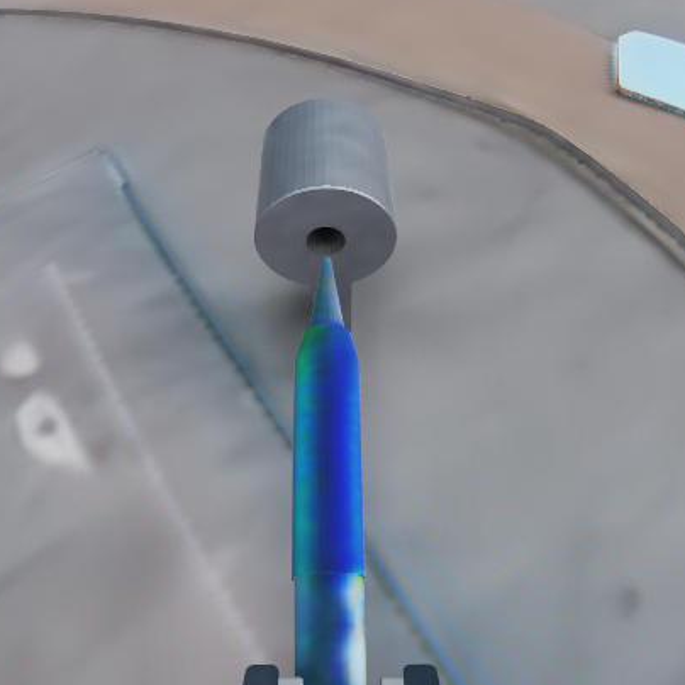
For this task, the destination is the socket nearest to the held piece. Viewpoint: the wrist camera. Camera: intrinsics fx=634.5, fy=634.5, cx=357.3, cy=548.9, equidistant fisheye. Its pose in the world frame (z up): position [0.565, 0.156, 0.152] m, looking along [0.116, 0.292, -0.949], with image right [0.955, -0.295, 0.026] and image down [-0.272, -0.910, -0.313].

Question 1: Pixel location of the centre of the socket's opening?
(325, 241)
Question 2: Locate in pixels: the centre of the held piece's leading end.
(326, 259)
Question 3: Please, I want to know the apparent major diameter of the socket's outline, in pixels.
40 px
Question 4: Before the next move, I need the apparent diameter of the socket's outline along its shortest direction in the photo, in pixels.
27 px
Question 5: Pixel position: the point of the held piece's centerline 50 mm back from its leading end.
(327, 501)
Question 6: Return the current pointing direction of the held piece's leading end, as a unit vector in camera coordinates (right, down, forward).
[-0.02, -0.97, 0.25]
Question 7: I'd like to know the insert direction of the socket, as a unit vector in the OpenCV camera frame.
[-0.04, -0.95, 0.31]
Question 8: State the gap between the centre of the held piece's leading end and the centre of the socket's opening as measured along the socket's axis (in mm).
12.2 mm
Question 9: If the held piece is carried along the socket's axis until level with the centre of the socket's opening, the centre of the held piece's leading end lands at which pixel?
(326, 219)
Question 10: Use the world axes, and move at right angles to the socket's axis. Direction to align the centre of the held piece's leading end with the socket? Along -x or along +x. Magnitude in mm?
-x, 0.1 mm
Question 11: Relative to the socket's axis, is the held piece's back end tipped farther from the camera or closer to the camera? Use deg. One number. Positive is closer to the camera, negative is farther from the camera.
-4
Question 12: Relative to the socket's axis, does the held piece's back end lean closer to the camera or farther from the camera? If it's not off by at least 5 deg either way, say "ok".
ok
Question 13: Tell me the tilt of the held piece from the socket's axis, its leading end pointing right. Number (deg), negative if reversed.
1
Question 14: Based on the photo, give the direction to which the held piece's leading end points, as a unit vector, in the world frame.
[0.27, 0.96, 0.07]
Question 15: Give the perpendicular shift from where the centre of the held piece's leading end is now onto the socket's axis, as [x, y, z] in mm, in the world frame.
[-0.1, 0.0, -6.5]
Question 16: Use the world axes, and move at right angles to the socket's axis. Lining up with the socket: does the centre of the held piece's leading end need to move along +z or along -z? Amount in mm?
-z, 6.5 mm
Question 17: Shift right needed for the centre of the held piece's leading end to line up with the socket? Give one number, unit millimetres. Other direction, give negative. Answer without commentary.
-0.1
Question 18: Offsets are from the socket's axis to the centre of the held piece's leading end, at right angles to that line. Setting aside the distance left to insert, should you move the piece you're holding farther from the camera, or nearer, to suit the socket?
Farther
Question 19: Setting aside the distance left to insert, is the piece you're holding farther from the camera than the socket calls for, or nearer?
Nearer
